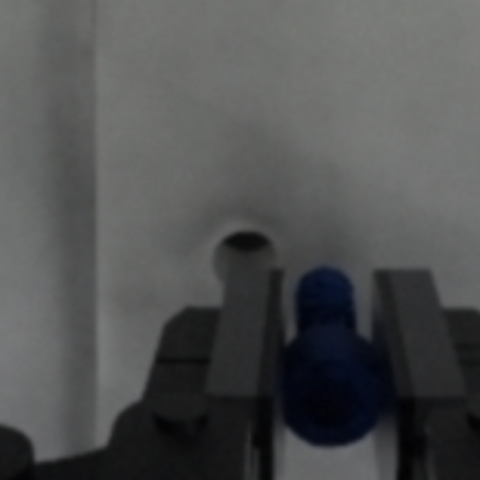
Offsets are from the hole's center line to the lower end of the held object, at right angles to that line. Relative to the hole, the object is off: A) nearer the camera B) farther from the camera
B
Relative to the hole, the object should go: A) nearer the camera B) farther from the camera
A
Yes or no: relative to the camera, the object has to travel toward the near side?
Yes
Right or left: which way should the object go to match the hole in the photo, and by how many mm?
Left, 10 mm
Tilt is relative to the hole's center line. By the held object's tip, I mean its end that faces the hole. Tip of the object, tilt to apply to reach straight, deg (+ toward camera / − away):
-2°
